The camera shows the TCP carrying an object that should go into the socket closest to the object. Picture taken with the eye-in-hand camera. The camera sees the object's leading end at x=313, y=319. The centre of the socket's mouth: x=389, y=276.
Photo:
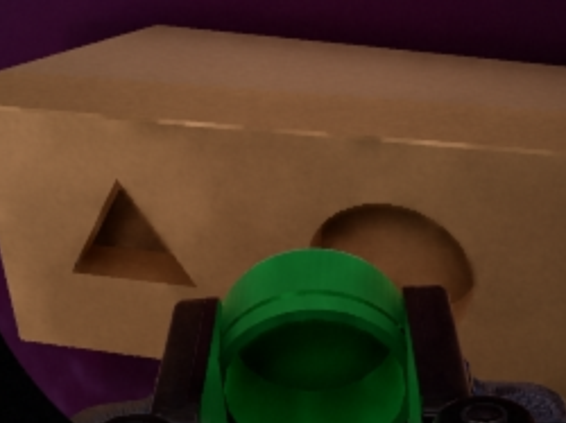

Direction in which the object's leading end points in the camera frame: [0.01, -0.54, 0.84]
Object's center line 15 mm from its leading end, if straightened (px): x=285, y=381
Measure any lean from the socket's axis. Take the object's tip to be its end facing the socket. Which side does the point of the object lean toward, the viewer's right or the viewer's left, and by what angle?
The viewer's left, 16°
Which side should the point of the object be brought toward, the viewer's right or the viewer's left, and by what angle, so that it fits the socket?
The viewer's right, 16°
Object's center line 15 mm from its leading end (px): x=314, y=383
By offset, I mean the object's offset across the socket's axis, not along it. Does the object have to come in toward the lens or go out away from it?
out
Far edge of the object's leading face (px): x=288, y=386
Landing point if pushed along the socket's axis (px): x=364, y=205
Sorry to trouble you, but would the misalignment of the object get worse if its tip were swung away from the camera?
Yes
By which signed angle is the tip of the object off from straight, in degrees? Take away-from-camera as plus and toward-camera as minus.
+5°
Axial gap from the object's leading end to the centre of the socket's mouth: 33.2 mm
